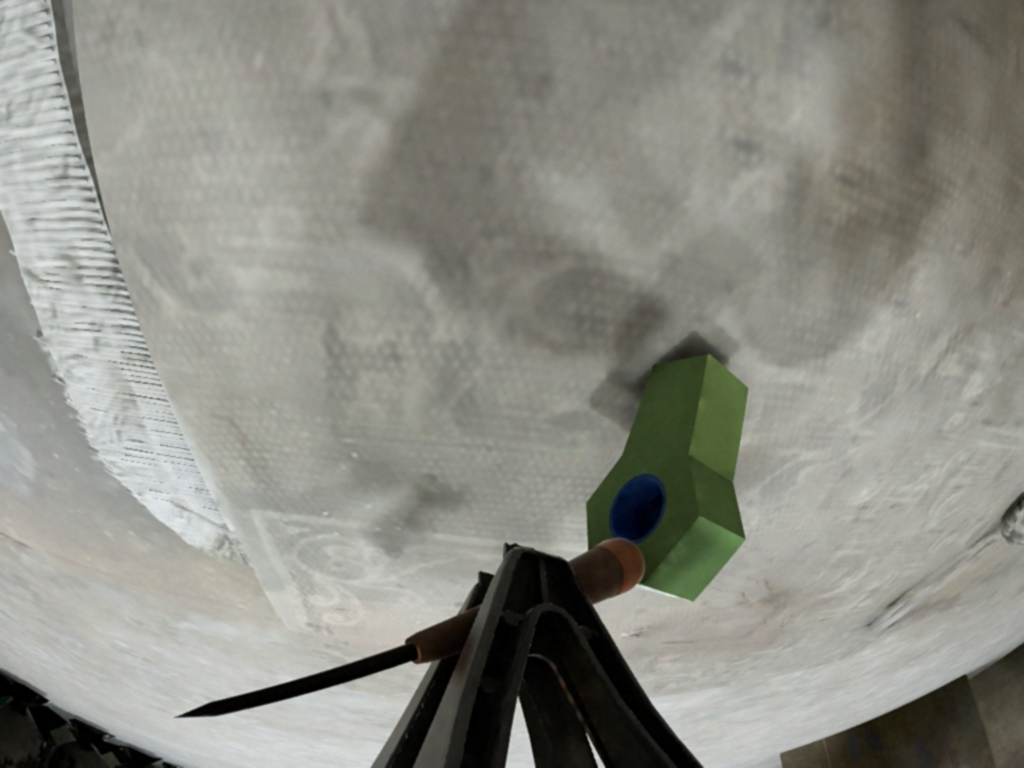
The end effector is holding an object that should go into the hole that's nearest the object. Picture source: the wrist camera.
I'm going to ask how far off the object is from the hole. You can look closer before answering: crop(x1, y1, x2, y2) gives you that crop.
crop(530, 480, 810, 760)
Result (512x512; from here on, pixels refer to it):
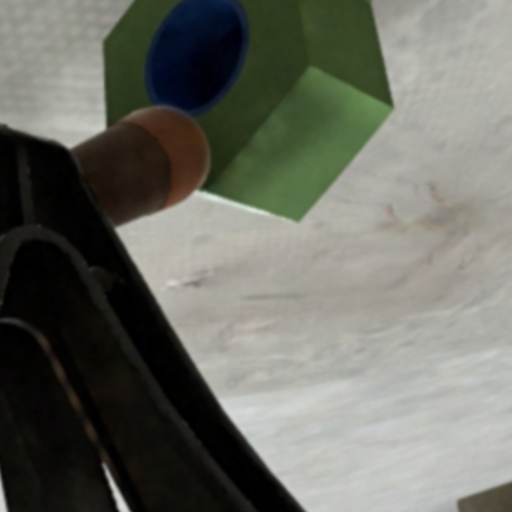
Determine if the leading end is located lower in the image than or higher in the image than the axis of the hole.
Lower
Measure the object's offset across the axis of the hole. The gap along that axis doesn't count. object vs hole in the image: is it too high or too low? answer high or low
low
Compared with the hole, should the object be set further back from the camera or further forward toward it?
Further back
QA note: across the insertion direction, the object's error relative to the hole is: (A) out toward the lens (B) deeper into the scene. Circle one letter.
A
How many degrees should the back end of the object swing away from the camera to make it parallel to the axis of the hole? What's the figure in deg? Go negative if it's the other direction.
20
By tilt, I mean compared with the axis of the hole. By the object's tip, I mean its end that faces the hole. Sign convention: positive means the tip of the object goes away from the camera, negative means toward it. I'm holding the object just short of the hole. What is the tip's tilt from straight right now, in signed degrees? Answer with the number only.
20
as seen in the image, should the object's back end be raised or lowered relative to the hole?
it should be raised.
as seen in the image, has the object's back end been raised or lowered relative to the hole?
it's been lowered.
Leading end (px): (176, 148)
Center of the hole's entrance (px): (195, 53)
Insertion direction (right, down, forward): [0.79, 0.45, 0.41]
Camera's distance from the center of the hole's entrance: 14.6 cm
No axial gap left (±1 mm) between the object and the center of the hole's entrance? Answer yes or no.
No
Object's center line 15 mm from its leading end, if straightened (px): (96, 117)
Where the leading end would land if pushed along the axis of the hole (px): (214, 162)
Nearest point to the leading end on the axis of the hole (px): (158, 35)
